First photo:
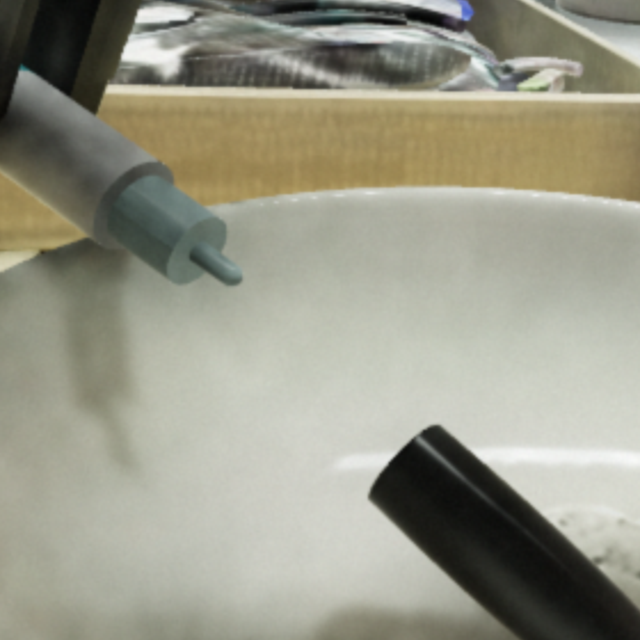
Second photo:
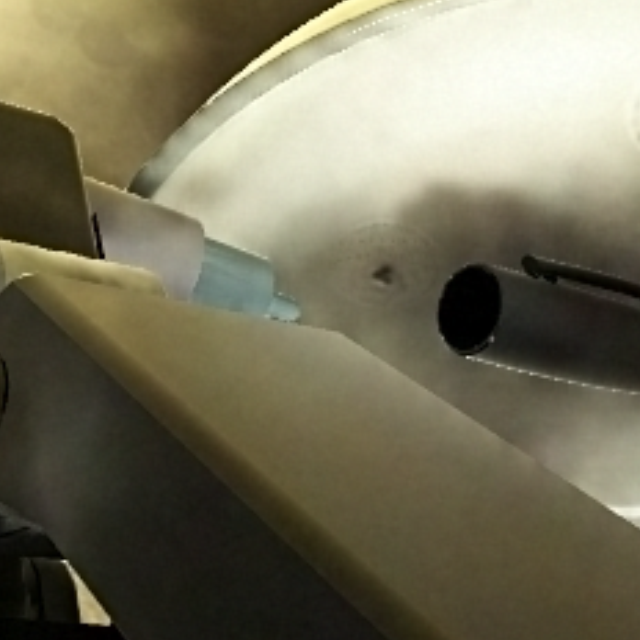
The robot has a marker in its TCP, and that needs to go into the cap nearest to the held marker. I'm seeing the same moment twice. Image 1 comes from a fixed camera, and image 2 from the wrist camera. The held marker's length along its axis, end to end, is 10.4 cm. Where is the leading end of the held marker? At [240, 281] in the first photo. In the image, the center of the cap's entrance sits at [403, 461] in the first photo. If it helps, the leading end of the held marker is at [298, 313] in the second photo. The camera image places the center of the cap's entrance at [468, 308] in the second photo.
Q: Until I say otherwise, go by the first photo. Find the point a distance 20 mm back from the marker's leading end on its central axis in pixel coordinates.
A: [114, 191]

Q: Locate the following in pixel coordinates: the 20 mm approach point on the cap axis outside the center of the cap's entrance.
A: [283, 351]

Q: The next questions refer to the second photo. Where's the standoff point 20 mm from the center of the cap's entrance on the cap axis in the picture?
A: [348, 277]

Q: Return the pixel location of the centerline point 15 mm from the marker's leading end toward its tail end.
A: [188, 274]

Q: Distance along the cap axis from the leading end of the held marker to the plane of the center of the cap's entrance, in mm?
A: 27.8 mm

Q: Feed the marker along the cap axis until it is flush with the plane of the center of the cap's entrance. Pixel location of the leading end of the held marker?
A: [472, 353]

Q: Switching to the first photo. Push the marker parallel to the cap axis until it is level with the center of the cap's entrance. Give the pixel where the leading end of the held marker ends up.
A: [412, 438]

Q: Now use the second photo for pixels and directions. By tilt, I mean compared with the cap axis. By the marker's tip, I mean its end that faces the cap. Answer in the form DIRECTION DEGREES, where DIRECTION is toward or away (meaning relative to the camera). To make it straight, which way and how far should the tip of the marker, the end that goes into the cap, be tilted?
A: away 6

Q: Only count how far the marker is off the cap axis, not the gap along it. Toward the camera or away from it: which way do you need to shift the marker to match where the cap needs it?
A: Away

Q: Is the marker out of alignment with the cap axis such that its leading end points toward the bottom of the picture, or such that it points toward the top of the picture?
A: Down

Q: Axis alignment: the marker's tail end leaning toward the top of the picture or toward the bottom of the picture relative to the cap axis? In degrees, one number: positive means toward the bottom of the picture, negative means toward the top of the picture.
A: -5
